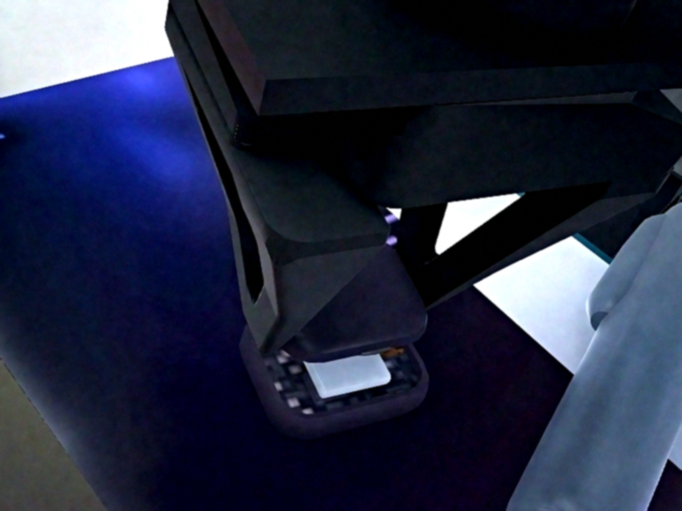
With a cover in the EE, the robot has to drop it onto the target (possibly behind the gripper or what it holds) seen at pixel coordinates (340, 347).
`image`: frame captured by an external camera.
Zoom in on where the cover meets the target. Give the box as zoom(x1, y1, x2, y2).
zoom(170, 170, 480, 480)
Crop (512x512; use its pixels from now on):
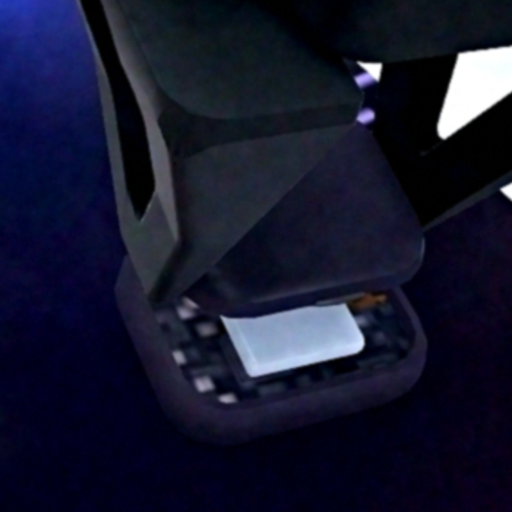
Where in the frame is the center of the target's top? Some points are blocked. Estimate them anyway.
[281, 293]
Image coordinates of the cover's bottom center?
[278, 210]
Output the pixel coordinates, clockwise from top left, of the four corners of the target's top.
[194, 247], [307, 226], [370, 341], [251, 368]
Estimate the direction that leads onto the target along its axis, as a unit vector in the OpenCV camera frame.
[-0.21, 0.71, 0.67]
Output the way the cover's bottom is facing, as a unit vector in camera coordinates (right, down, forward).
[-0.26, 0.63, 0.73]
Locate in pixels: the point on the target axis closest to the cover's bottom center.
[294, 252]
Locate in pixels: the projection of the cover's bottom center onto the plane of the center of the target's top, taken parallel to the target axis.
[265, 251]
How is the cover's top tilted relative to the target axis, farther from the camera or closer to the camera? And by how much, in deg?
Closer, 5 degrees
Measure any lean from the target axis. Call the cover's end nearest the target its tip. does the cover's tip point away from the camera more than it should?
yes
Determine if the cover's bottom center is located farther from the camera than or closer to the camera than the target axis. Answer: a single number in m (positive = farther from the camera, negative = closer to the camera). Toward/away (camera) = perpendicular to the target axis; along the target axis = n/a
0.0076
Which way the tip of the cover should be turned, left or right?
It should be turned to the right.
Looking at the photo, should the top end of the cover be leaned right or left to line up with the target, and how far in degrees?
Left, 4°
